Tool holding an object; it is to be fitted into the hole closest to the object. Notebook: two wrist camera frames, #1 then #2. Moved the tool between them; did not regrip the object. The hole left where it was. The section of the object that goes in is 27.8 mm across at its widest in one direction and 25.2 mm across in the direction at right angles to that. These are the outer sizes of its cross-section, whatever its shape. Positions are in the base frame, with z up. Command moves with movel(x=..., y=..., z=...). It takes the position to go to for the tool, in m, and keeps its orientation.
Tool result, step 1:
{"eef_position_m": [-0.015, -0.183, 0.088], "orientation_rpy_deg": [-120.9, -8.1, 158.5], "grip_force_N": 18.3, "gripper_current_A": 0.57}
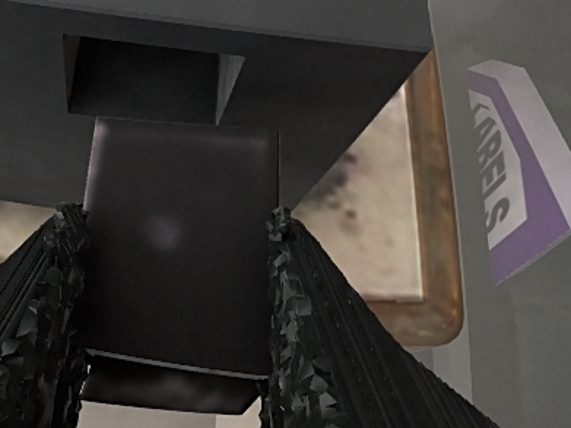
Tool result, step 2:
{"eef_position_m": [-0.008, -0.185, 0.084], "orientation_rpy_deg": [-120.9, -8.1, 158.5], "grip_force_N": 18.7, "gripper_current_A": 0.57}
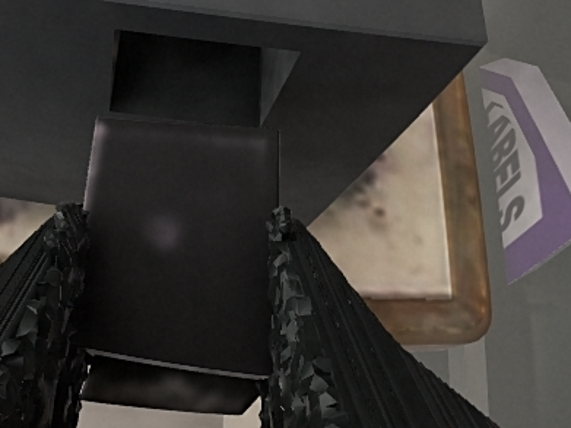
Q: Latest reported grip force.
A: 18.7 N
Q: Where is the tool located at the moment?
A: [-0.008, -0.185, 0.084]
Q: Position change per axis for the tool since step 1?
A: [0.007, -0.002, -0.004]
